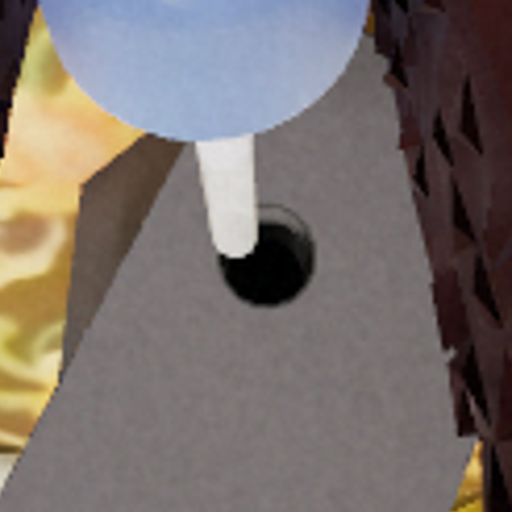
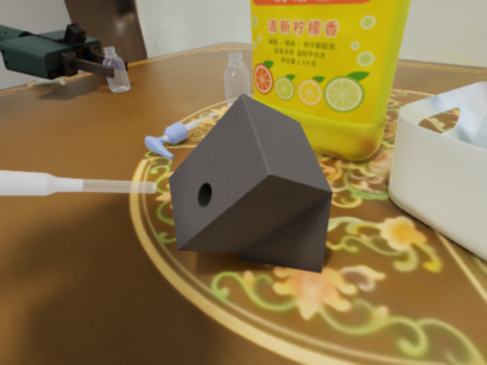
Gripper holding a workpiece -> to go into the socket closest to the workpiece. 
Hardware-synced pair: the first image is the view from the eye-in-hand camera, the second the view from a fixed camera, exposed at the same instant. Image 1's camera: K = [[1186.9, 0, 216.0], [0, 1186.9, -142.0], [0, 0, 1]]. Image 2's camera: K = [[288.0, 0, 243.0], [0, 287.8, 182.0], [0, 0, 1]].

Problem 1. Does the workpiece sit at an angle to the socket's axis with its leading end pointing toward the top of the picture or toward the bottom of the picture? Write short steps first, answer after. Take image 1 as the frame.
Leading end at (235, 234)
50 mm back along its center line: (212, 34)
If it were straight, that would be at (221, 145)
The difference has a component of 113.8 px toward the top of the picture
At about 14.76 px/mm, that's 113.8 / 14.76 = 7.7 mm
Its rear end leans asin(7.7 / 50) = 9° that way, so its leading end points toward the bottom of the picture
=> Down

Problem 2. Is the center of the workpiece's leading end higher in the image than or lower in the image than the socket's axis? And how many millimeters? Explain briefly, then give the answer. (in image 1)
Leading end at (235, 234), socket at (266, 255)
Gap along the axis ≈ 27.7 mm
Pushed straight in, it lands at (239, 259)
Its miss has a component of 4.8 px toward the bottom of the picture
Scale that way ≈ 8.37 px/mm
Offset = 4.8 / 8.37 = 0.6 mm
=> Lower, 0.6 mm
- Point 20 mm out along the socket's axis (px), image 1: (267, 236)
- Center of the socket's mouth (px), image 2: (204, 194)
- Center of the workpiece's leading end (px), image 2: (154, 187)
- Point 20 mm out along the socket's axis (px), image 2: (167, 188)
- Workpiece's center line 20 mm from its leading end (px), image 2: (103, 186)
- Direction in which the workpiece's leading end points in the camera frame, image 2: [0.80, 0.04, 0.60]
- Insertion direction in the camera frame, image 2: [0.75, 0.18, 0.64]
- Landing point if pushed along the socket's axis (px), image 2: (208, 197)
